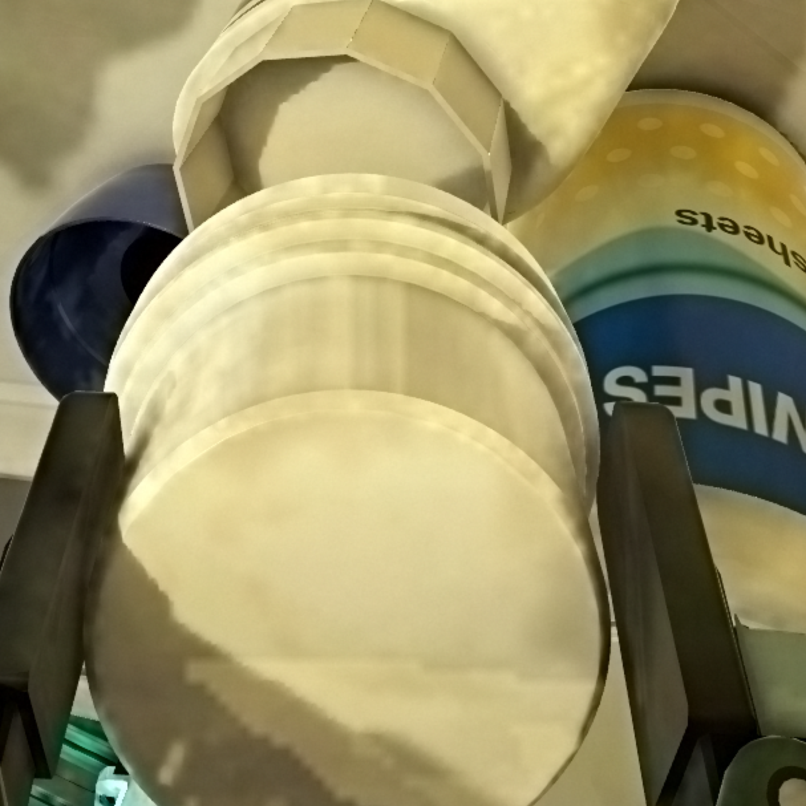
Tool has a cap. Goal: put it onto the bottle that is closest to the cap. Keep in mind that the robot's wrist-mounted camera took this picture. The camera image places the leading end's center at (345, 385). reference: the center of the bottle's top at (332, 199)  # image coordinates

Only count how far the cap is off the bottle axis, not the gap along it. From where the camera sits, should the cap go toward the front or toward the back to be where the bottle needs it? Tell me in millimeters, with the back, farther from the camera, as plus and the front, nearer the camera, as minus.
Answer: -5.0 mm
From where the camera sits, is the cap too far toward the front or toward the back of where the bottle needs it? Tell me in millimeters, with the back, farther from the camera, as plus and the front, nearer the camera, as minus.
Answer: +5.0 mm
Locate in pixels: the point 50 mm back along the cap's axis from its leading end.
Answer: (345, 575)
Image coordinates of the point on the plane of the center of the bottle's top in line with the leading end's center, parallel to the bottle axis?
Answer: (393, 247)
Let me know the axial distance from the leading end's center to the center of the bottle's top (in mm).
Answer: 40.4 mm
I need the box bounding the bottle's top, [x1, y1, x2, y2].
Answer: [174, 48, 498, 336]
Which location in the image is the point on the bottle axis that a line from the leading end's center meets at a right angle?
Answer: (272, 329)
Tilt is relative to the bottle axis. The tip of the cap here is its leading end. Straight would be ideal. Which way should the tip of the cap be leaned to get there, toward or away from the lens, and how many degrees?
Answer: Toward the lens, 18°
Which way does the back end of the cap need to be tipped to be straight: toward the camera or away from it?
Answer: The back end needs to be tipped away from the camera.
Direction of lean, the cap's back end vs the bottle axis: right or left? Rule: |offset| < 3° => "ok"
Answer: right
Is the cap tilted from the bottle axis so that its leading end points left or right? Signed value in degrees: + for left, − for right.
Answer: 7
